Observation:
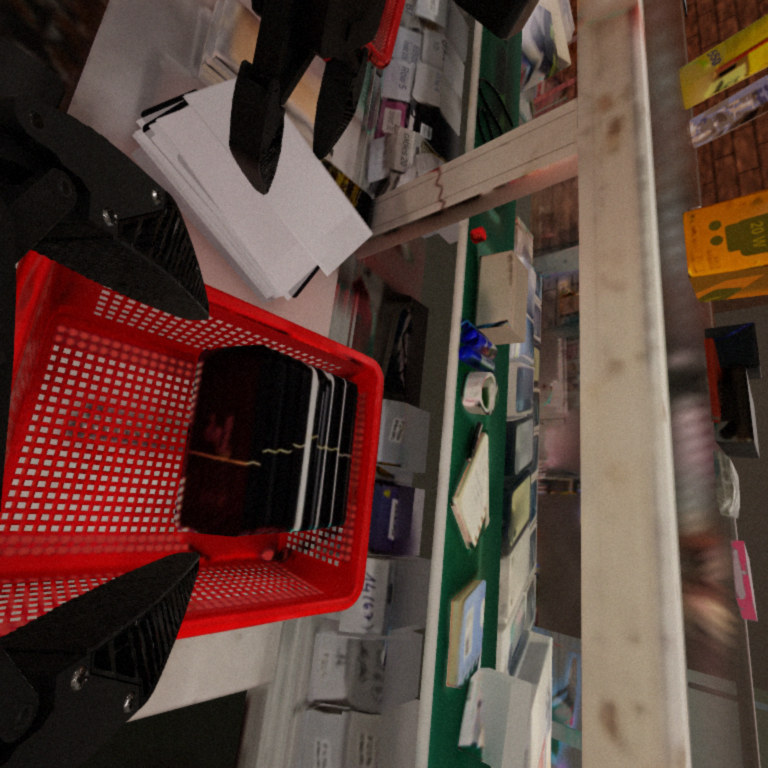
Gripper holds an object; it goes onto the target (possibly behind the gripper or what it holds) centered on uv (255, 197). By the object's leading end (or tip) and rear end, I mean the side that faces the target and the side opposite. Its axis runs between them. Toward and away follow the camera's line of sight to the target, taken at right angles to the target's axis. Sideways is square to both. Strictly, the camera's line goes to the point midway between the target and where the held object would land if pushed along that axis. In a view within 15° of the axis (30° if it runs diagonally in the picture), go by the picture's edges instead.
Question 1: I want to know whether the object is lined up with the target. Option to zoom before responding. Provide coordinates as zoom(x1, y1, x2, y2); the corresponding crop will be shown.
zoom(10, 0, 370, 360)
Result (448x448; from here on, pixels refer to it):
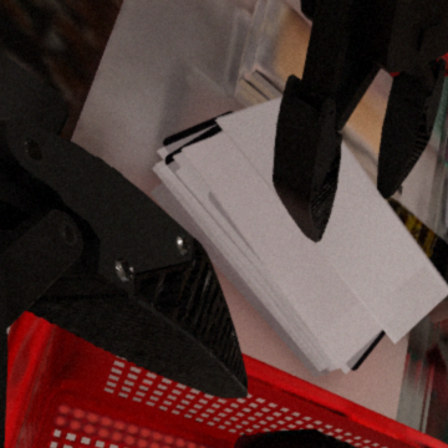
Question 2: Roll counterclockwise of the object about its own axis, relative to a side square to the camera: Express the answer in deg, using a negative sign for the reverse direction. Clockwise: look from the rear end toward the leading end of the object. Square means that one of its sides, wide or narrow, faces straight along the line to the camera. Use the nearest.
-11
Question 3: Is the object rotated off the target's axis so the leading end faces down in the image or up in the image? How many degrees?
10° down
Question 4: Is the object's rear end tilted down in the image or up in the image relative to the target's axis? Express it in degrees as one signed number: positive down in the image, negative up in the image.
-10
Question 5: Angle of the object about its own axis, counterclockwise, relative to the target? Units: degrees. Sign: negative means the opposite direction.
-1
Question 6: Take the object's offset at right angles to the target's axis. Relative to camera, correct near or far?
Near
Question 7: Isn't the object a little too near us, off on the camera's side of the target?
No
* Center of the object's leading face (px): [349, 218]
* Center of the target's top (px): [306, 245]
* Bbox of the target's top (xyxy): [181, 113, 396, 369]
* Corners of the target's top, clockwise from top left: [181, 147], [270, 113], [396, 316], [339, 369]
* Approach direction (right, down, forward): [-0.75, 0.09, 0.65]
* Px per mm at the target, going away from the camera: 0.9
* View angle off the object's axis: 48°
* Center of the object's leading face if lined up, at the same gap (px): [343, 220]
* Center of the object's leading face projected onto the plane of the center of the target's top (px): [311, 243]
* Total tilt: 10°
